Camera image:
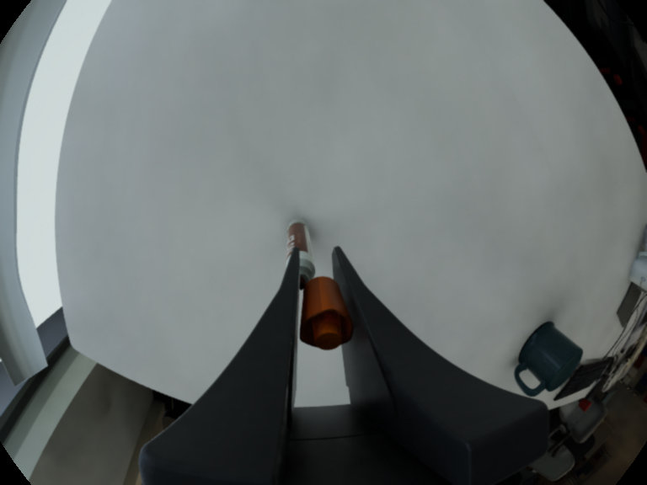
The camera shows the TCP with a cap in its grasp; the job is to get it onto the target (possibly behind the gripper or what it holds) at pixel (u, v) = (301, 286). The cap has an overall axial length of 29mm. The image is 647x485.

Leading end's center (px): [321, 291]
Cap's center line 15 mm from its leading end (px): [324, 314]
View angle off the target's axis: 28°
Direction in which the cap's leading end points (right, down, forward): [-0.09, -0.44, 0.89]
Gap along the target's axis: 0.0241 m
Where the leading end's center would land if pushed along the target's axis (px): [316, 267]

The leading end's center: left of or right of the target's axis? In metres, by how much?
0.0087 m right

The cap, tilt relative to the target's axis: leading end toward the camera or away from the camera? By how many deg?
8° toward

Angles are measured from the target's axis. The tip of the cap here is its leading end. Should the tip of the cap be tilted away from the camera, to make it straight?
Yes

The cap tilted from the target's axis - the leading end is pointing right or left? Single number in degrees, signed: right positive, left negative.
2

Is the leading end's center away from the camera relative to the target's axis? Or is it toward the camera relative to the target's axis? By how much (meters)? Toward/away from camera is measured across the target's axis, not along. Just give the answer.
0.0095 m toward
